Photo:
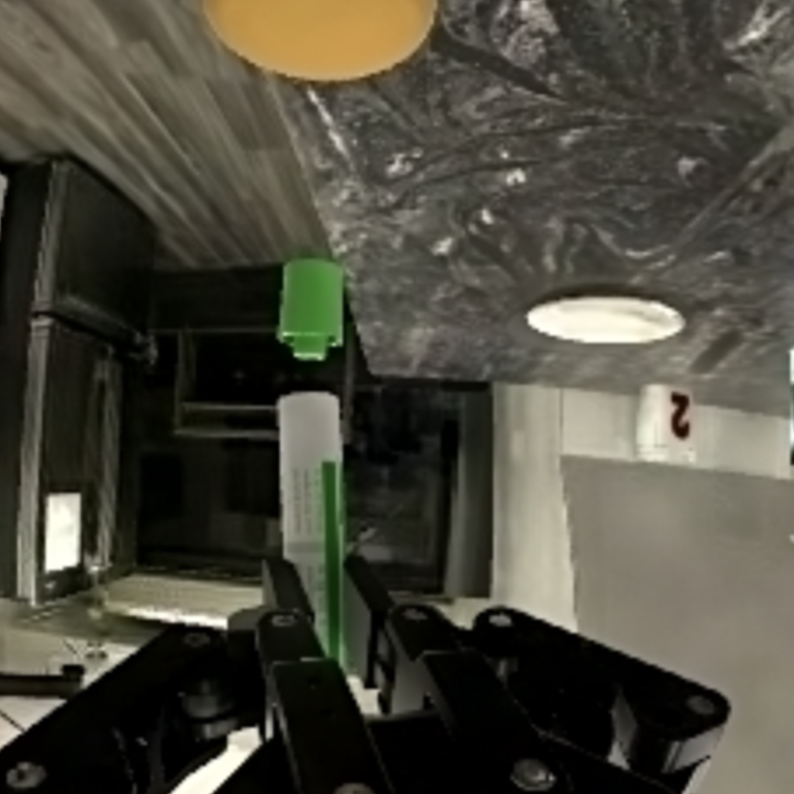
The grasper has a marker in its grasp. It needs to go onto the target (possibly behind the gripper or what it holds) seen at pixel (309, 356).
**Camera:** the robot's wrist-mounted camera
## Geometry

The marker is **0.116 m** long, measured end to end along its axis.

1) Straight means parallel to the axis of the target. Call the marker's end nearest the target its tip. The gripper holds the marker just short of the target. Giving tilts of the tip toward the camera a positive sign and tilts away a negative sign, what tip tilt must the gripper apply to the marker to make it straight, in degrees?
+7°
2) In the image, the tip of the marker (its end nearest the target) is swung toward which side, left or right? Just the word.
left
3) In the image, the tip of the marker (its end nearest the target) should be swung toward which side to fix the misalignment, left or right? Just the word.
right
